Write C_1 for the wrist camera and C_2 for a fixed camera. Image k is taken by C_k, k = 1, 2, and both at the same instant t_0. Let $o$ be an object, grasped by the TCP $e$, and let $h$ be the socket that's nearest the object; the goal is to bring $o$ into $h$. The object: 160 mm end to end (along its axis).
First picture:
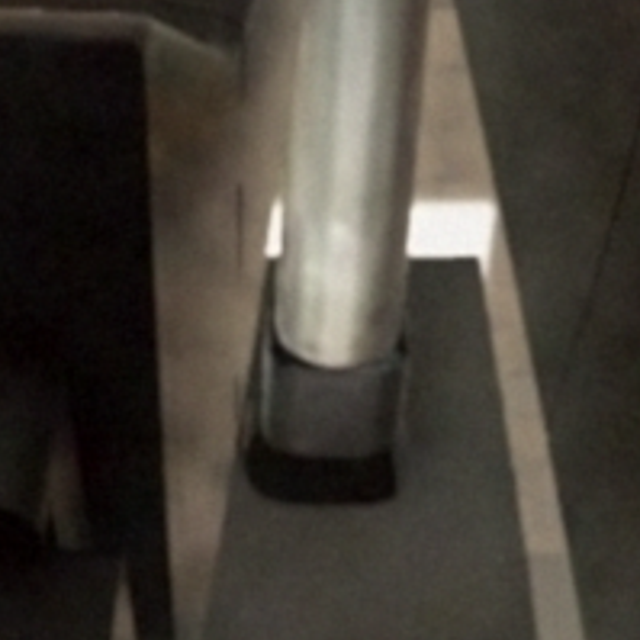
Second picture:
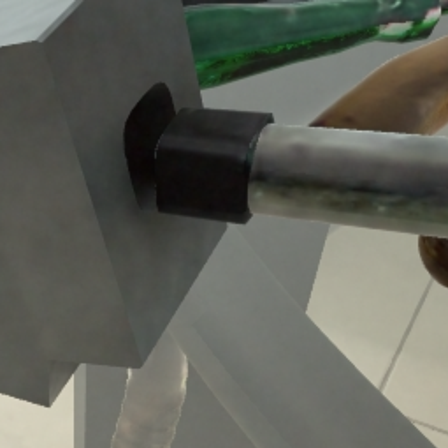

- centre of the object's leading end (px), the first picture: (330, 418)
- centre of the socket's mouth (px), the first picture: (326, 441)
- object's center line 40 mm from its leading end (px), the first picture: (352, 123)
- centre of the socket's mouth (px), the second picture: (154, 148)
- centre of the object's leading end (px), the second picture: (167, 160)
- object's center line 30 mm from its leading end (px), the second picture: (374, 180)
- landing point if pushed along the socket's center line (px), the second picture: (156, 161)
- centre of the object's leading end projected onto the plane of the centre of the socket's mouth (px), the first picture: (329, 426)
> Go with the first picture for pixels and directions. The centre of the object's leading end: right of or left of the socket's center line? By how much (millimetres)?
0.0 mm
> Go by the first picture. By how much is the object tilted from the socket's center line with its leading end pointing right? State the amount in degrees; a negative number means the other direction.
3
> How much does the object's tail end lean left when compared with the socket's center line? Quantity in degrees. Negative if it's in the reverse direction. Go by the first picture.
3
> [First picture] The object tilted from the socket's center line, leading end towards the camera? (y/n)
yes
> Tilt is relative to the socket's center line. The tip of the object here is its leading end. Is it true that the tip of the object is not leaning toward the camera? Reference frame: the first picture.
No
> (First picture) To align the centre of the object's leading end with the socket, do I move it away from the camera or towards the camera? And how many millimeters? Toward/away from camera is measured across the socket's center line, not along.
towards, 2.0 mm
